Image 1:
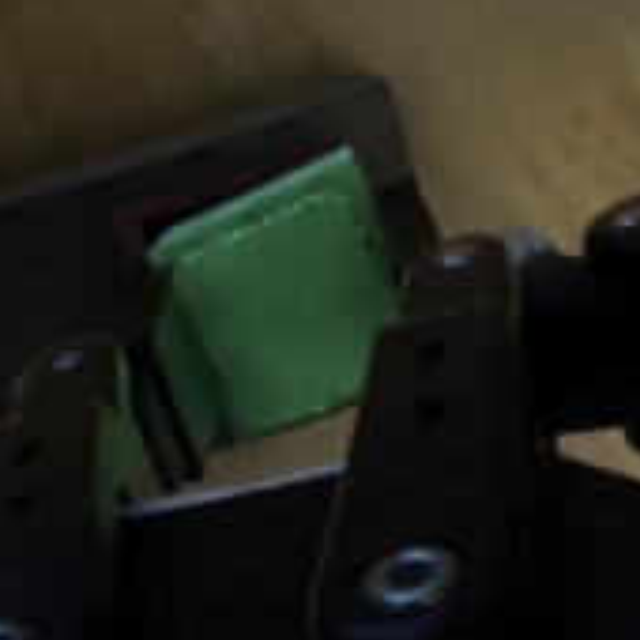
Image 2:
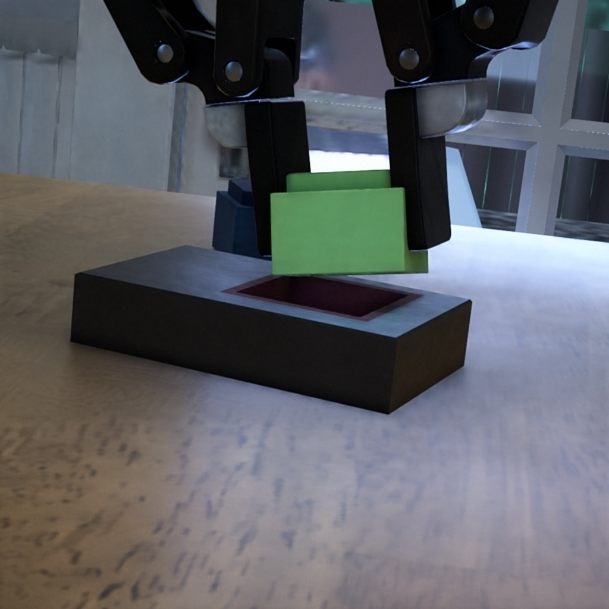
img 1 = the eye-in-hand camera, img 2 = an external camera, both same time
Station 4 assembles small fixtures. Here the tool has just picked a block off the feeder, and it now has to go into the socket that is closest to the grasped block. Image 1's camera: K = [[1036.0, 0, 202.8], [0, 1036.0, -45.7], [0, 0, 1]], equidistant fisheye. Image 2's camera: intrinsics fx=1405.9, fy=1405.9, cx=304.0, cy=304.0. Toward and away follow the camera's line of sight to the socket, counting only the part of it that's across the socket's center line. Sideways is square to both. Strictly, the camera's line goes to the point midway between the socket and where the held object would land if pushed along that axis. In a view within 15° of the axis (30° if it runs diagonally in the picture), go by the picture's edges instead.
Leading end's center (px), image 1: (300, 276)
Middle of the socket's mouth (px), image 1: (257, 283)
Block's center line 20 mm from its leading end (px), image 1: (294, 307)
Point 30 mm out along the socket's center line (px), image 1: (291, 351)
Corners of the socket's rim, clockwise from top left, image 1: (131, 223), (325, 161), (375, 336), (191, 398)
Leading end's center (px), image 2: (352, 274)
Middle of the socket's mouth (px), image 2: (324, 293)
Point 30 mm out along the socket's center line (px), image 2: (337, 171)
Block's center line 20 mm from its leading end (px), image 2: (351, 191)
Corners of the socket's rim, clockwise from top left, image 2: (235, 292), (292, 272), (409, 295), (360, 317)
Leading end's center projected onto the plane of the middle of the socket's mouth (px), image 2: (350, 297)
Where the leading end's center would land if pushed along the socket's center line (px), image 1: (293, 266)
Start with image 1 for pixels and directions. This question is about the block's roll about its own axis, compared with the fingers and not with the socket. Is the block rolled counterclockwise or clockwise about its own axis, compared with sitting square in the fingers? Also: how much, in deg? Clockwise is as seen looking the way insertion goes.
Counterclockwise, 9°
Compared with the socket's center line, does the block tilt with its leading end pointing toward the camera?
No
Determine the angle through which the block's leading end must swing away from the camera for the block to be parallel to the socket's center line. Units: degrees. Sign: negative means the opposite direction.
-11
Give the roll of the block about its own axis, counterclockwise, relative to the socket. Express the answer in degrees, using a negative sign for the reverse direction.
+9
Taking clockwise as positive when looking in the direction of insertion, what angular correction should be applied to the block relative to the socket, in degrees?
9°
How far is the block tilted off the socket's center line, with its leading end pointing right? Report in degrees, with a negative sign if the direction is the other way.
+10
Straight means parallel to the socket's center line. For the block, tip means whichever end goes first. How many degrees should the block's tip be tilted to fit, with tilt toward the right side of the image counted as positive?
-10°
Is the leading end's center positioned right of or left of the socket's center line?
Right
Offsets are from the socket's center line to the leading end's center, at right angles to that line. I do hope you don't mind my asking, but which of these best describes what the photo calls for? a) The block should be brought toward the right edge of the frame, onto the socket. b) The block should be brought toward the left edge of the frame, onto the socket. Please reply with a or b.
b
